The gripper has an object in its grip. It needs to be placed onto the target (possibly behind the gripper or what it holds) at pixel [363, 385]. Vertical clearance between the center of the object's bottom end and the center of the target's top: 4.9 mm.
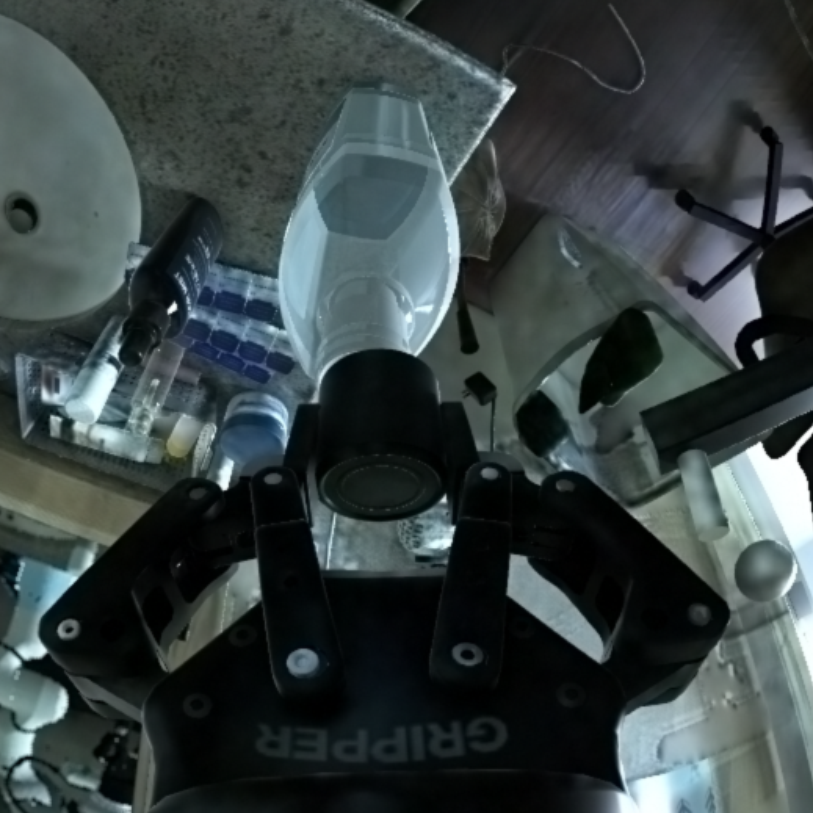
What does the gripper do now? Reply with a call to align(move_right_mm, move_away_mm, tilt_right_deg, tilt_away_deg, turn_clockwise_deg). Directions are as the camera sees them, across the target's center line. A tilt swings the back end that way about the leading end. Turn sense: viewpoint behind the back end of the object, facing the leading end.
align(-5.5, 1.7, 0, -2, 0)
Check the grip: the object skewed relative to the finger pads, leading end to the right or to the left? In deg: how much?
0 deg
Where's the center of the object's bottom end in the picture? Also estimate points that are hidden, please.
[379, 392]
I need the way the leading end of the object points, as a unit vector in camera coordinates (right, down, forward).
[-0.02, -0.71, 0.71]
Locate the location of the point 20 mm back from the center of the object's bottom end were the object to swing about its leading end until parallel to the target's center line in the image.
[379, 435]
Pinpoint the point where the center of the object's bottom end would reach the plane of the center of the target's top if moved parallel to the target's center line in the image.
[378, 382]
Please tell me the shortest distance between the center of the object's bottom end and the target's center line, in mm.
6
